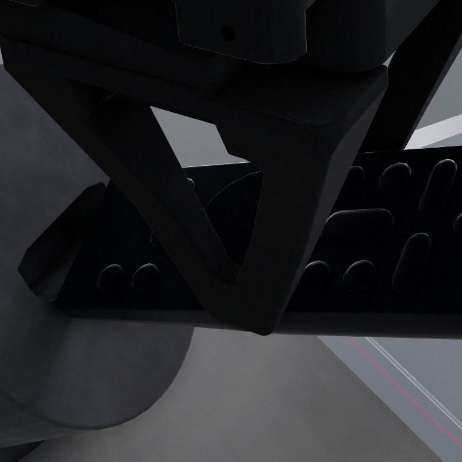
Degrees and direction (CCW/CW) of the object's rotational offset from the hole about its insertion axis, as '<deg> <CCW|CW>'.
23 CCW

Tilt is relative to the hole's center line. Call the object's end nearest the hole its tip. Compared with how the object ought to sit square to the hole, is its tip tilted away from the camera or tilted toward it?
Away from the camera

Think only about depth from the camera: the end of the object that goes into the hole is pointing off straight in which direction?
Away from the camera

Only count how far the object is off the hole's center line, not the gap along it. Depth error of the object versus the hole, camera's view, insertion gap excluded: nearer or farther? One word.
farther

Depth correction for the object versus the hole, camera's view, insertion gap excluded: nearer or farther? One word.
nearer

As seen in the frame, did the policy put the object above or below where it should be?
Below

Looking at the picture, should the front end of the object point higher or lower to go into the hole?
lower
